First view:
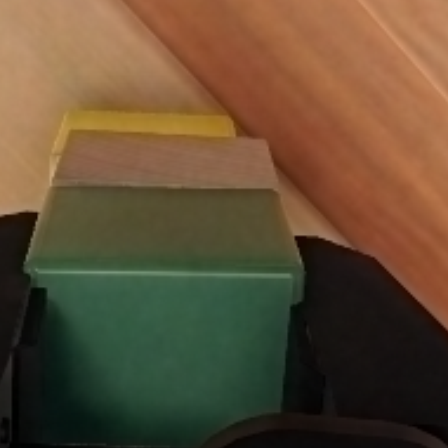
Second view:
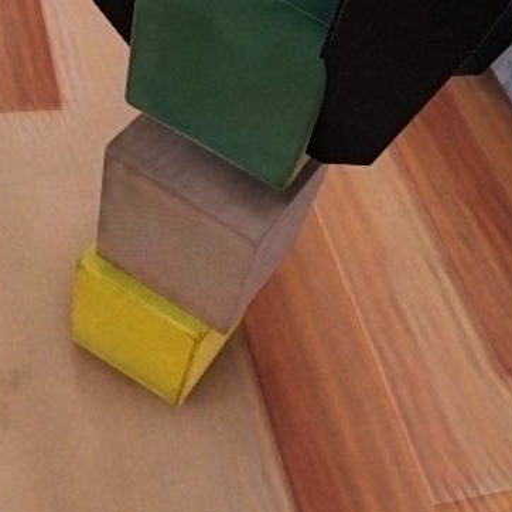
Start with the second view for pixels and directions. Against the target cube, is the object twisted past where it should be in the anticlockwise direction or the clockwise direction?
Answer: anticlockwise
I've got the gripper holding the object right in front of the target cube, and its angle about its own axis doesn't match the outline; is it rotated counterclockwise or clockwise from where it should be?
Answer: It's rotated 2° counterclockwise from where it should be.
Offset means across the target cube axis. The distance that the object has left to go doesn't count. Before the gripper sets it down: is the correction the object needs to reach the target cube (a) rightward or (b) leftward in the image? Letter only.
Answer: b
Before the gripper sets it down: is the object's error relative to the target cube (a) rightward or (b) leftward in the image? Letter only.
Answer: a
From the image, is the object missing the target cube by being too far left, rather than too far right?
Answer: No
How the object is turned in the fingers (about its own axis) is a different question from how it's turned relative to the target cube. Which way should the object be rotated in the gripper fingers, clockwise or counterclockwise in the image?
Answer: Clockwise
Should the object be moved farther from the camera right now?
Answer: No
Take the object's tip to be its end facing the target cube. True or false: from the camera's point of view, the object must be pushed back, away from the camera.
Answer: False
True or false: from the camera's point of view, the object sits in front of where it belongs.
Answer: False
